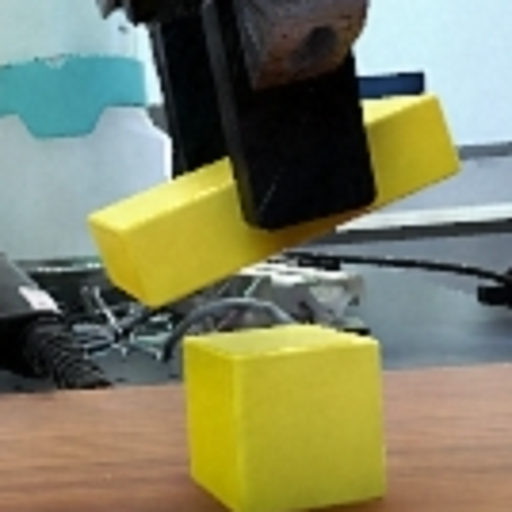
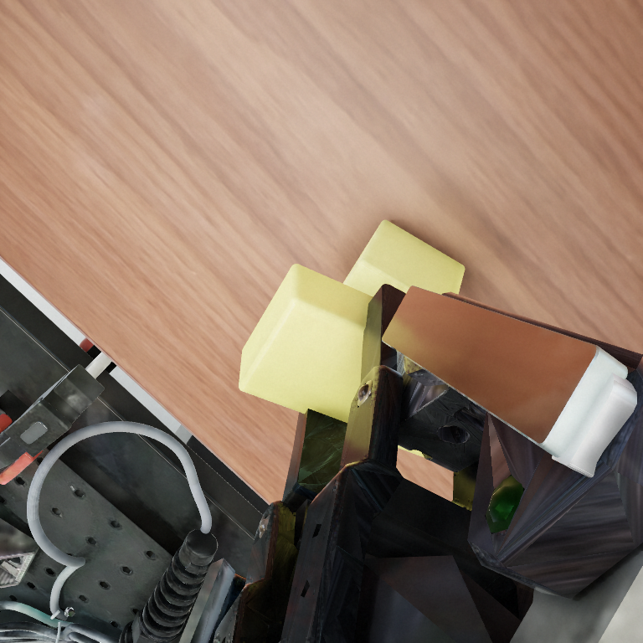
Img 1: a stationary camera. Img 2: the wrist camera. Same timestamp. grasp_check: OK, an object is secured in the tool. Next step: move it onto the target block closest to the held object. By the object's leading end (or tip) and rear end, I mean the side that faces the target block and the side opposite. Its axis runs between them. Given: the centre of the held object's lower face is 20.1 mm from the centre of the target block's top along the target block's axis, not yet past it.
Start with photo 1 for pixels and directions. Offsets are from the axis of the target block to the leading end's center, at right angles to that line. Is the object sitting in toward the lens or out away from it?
in
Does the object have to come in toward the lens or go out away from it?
out
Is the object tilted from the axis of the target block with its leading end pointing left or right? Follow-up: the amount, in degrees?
right, 15 degrees
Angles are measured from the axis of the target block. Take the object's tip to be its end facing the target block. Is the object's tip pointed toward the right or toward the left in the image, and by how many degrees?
Toward the right, 15°
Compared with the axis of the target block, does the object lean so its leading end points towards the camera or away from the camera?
away
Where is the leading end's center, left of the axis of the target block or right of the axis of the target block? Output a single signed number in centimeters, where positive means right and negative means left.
+0.2
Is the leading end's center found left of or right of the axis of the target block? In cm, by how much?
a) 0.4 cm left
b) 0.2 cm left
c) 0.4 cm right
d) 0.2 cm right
d
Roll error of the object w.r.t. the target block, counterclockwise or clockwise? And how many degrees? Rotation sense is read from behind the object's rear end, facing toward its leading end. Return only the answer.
clockwise, 2 degrees
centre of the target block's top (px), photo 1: (275, 337)
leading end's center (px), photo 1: (278, 232)
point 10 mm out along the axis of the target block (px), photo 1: (272, 285)
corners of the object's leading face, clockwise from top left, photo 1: (112, 286), (380, 168), (466, 171), (152, 312)
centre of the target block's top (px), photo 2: (381, 324)
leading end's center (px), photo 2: (375, 351)
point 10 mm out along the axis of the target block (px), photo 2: (373, 343)
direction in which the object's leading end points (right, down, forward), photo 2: [-0.04, -0.58, 0.81]
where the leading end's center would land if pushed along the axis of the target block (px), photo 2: (391, 312)
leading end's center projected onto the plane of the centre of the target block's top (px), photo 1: (284, 340)
